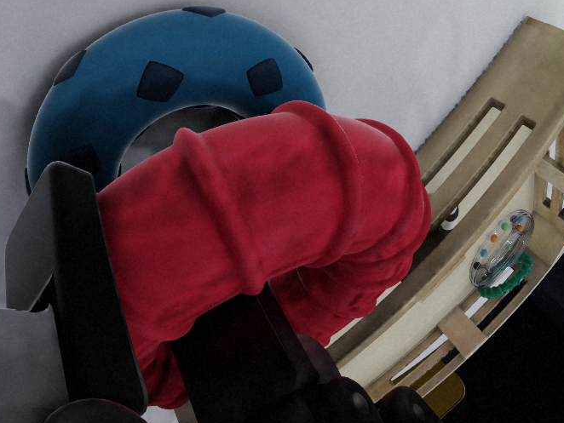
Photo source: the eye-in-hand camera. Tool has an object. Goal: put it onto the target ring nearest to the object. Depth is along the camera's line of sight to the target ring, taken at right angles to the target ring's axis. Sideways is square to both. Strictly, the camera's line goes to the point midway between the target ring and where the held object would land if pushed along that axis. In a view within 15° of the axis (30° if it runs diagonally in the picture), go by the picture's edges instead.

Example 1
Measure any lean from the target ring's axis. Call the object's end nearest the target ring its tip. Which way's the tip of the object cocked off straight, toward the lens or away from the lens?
Toward

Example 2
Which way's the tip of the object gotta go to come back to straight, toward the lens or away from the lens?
Away
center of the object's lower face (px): (218, 245)
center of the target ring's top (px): (205, 196)
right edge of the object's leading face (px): (358, 166)
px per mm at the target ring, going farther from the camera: 2.7
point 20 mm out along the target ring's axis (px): (233, 242)
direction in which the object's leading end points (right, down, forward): [-0.35, -0.65, 0.67]
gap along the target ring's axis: 17.9 mm
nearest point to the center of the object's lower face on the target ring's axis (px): (230, 237)
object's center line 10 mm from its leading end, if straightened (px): (234, 272)
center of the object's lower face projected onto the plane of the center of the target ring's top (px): (195, 203)
